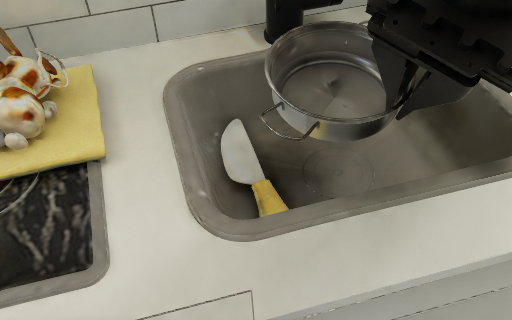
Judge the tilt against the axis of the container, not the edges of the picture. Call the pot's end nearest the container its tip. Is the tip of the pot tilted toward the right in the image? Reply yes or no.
no

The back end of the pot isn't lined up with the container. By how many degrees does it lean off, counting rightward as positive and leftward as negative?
+3°

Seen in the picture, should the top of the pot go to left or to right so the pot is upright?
left

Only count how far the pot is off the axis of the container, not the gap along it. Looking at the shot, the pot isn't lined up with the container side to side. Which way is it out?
Left

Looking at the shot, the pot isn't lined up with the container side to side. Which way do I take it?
Right

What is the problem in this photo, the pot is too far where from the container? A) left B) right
A

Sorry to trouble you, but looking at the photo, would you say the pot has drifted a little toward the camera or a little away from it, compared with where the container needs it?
toward

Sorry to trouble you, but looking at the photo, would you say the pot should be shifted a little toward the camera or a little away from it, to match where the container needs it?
away

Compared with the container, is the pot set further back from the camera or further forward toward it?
Further forward

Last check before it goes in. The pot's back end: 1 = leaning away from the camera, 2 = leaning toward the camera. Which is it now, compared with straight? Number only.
2

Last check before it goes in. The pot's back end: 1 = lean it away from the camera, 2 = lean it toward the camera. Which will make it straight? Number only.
1

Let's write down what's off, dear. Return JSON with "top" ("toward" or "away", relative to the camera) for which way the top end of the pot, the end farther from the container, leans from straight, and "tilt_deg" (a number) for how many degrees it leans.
{"top": "toward", "tilt_deg": 5}
